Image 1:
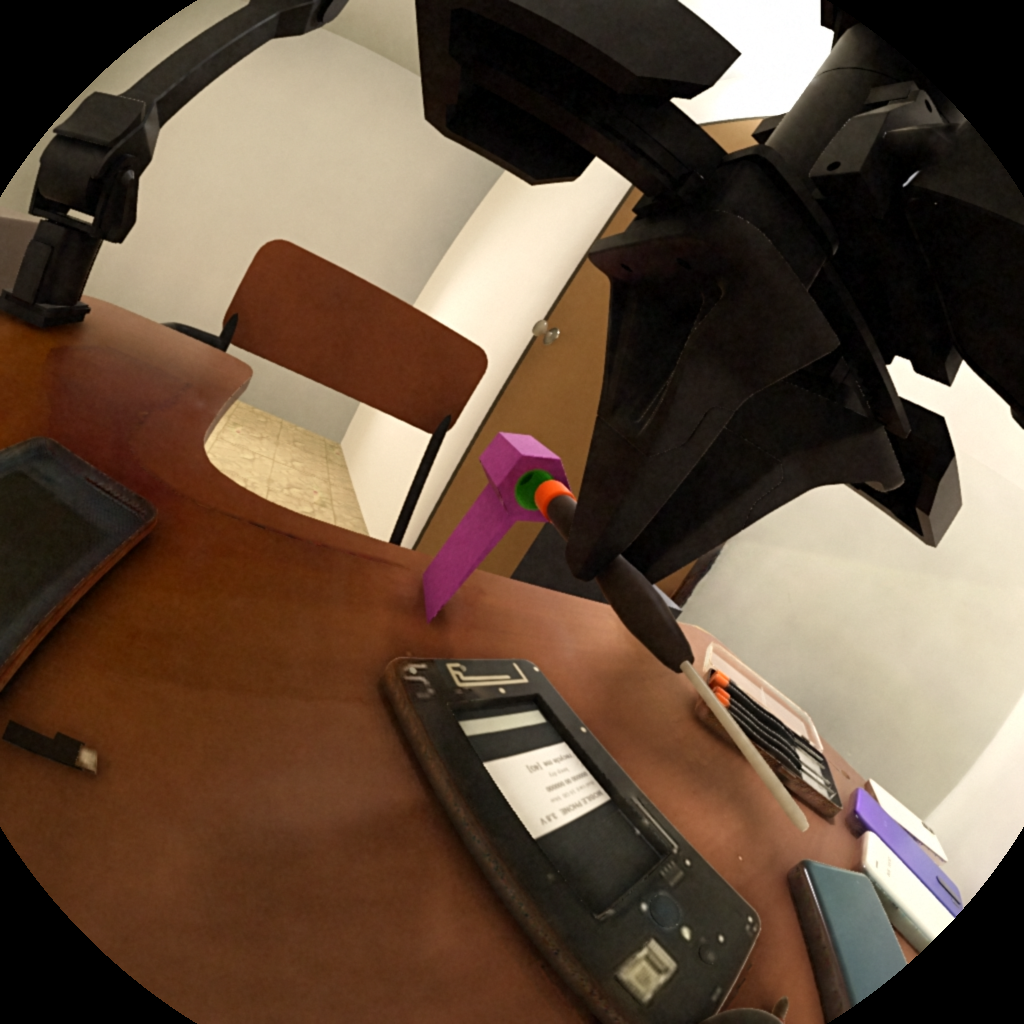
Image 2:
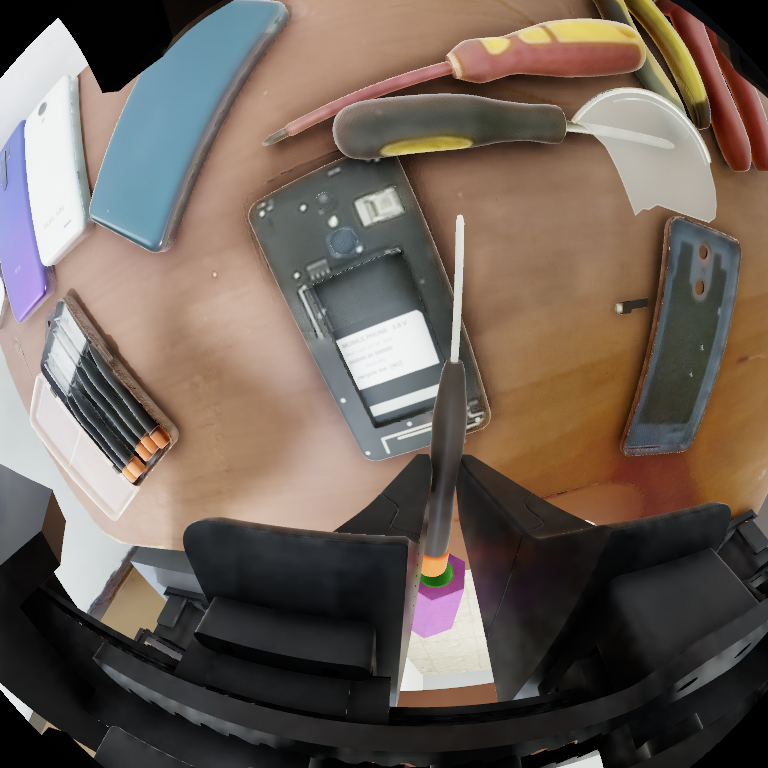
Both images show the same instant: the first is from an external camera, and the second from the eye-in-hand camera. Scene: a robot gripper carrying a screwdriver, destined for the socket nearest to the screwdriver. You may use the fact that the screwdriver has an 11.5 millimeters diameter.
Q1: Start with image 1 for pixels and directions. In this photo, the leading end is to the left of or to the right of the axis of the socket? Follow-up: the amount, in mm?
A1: 3 mm right

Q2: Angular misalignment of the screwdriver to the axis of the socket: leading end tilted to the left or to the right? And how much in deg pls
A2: 1.1 deg right

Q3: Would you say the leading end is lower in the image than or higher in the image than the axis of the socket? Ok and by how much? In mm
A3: 0 mm

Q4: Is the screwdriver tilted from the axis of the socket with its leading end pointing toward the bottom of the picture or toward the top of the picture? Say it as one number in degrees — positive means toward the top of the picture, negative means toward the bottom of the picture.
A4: +1.1
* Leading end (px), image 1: (549, 494)
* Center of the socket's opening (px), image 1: (535, 490)
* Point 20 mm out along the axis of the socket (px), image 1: (554, 511)
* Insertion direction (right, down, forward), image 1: [-0.24, -0.38, 0.90]
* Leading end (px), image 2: (431, 566)
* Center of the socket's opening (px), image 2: (435, 572)
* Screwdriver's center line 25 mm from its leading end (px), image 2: (437, 525)
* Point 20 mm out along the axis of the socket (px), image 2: (440, 543)
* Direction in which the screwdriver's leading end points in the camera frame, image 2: [0.00, 0.93, 0.38]
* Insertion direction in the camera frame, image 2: [0.01, 0.92, 0.40]
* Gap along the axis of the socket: 7 mm
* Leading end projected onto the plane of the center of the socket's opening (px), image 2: (430, 576)
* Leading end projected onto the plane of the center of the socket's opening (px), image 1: (543, 488)
